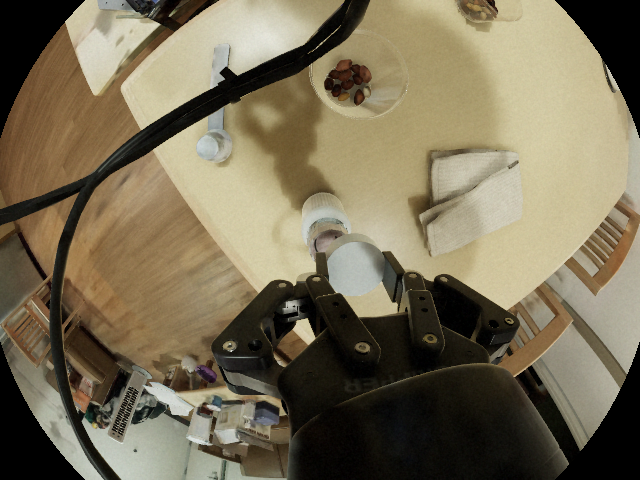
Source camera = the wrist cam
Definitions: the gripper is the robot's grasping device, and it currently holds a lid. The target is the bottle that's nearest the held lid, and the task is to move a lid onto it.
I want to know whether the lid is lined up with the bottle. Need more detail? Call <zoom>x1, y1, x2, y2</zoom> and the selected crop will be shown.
<zoom>260, 200, 400, 340</zoom>
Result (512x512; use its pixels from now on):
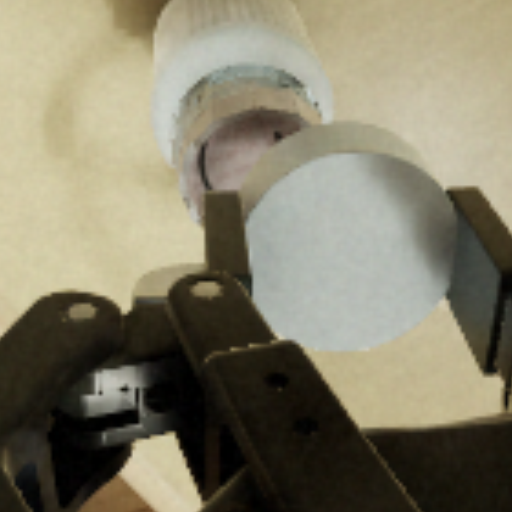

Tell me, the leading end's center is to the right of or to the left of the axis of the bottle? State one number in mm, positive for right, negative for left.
14.6

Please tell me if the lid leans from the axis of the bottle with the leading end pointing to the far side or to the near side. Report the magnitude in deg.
far side, 7°
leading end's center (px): (338, 221)
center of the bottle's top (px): (259, 180)
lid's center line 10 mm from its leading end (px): (346, 242)
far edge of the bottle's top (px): (278, 245)
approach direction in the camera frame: [-0.06, -0.45, 0.89]
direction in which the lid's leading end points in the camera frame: [-0.02, -0.35, 0.94]
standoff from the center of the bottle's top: 26.0 mm
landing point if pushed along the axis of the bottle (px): (318, 162)
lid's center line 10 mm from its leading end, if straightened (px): (347, 247)
